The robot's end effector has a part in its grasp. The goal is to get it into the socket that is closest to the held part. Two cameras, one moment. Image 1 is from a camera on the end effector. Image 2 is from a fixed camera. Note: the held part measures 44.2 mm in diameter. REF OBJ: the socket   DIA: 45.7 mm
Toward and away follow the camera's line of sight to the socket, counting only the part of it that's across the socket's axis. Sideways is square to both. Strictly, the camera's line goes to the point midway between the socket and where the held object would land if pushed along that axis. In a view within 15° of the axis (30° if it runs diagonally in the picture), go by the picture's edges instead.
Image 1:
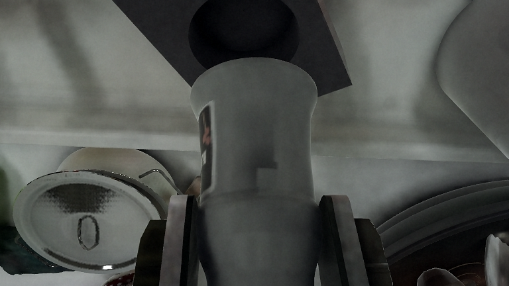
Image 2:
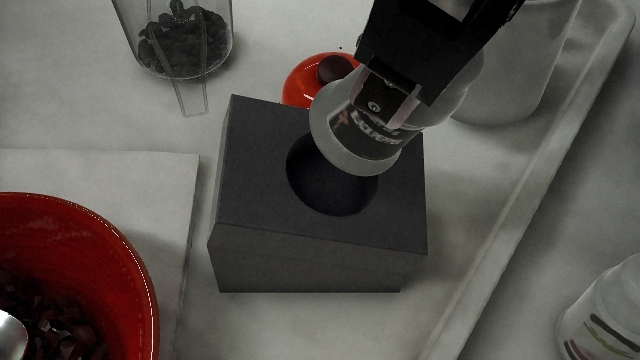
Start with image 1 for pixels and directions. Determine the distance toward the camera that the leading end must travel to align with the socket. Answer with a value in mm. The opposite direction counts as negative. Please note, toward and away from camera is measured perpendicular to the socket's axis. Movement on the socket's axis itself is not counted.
-2.3
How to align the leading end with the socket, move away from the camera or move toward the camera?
away
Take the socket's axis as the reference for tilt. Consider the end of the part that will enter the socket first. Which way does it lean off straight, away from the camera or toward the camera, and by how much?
Toward the camera, 10°
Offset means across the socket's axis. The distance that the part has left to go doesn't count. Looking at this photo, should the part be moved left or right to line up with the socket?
It should be moved left.
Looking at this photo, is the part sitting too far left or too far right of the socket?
It's sitting too far right.
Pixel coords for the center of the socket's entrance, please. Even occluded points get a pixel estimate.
[244, 40]
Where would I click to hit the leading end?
[253, 97]
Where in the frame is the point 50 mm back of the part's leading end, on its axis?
[259, 239]
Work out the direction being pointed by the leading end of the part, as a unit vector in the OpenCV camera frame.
[-0.03, -0.89, 0.46]
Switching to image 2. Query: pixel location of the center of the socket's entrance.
[332, 171]
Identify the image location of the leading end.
[355, 128]
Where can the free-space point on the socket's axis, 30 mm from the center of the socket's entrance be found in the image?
[353, 140]
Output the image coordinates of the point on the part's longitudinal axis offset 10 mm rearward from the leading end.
[366, 118]
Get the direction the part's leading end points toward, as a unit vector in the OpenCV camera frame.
[-0.42, 0.34, 0.84]
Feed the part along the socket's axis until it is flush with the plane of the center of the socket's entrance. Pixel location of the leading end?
[331, 165]
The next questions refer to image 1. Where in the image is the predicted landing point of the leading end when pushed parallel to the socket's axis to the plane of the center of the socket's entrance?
[250, 35]
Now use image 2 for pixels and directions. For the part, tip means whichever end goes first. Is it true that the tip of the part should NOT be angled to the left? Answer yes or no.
yes
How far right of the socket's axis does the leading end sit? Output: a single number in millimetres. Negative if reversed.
-2.4
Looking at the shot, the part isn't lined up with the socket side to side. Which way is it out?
Left
